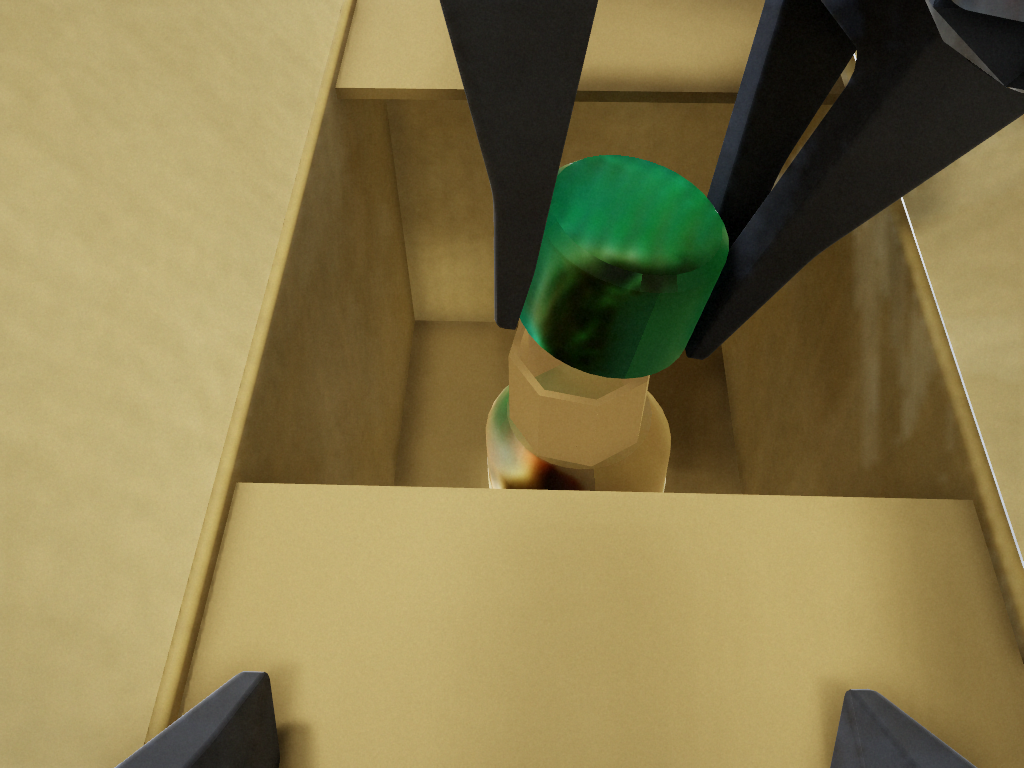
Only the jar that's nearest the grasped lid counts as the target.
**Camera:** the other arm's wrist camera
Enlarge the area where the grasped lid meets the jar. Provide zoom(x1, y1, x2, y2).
zoom(500, 150, 810, 460)
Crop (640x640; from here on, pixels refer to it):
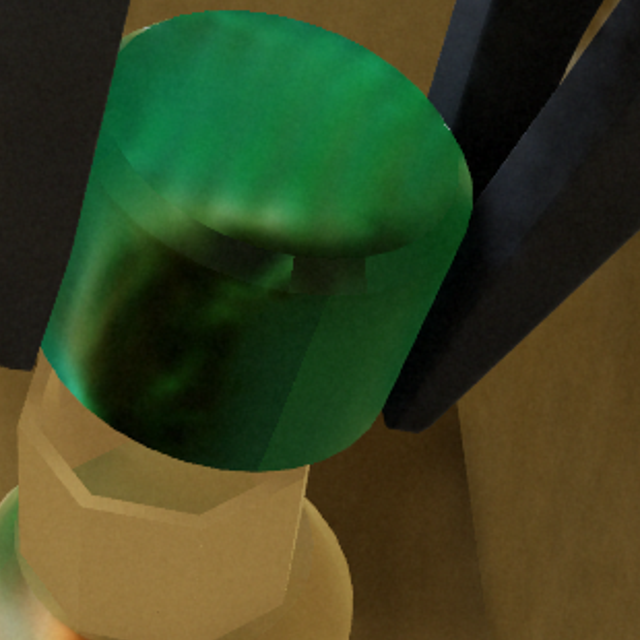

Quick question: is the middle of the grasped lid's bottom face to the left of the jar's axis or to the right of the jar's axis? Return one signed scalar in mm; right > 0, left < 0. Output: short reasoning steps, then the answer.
Lower end at (212, 328), jar at (170, 405)
Gap along the axis ≈ 5.3 mm
Pushed straight on, it lands at (208, 369)
Its miss has a component of 34.4 px right
Scale that way ≈ 11.47 px/mm
Offset = 34.4 / 11.47 = 3.0 mm
Answer: 3.0

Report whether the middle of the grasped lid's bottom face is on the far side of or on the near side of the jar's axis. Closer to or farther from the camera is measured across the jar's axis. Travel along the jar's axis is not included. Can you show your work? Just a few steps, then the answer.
Lower end at (212, 328), jar at (170, 405)
Gap along the axis ≈ 5.3 mm
Pushed straight on, it lands at (208, 369)
Its miss has a component of 38.7 px to the far side
Scale that way ≈ 8.59 px/mm
Offset = 38.7 / 8.59 = 4.5 mm
Answer: Far side

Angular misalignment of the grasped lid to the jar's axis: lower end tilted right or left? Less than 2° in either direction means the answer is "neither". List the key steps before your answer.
Lower end at (212, 328)
20 mm back along its center line: (277, 157)
If it were straight, that would be at (229, 153)
The difference has a component of 48.7 px right
At about 12.86 px/mm, that's 48.7 / 12.86 = 3.8 mm
Its tail end leans asin(3.8 / 20) = 11° that way, so its lower end points left
Answer: Left
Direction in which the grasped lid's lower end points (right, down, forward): [-0.18, 0.61, 0.77]
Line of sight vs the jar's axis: 41°
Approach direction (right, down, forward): [0.01, 0.62, 0.78]
